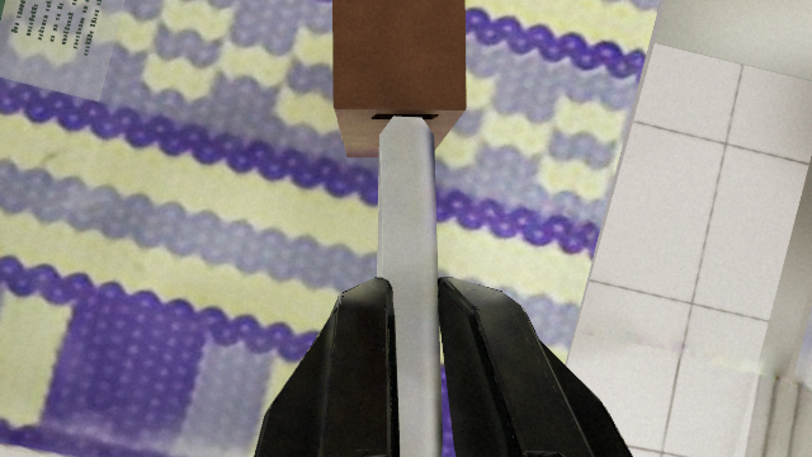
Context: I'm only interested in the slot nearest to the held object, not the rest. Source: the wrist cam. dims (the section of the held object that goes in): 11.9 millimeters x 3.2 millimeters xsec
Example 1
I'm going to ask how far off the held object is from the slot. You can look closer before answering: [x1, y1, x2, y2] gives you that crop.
[280, 60, 550, 330]
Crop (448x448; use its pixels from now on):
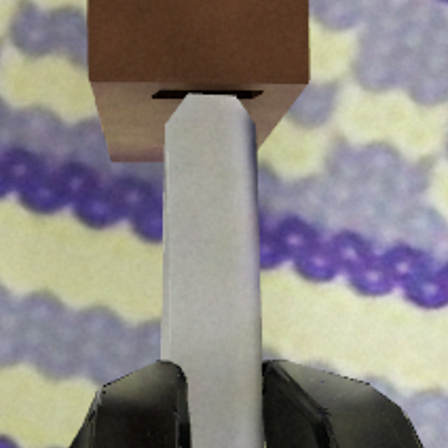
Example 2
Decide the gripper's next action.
Twist the held object 5° counterclockwise, as seen from its rear end. Then guide it straight in.
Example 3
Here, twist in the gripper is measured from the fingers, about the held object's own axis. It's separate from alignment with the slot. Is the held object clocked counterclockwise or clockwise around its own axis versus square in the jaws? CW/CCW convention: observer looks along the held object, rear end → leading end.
Clockwise
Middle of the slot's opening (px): (206,94)
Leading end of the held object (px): (210,96)
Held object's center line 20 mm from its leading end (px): (211,260)
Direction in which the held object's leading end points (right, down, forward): [-0.01, -1.00, 0.02]
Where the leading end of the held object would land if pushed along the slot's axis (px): (210,94)
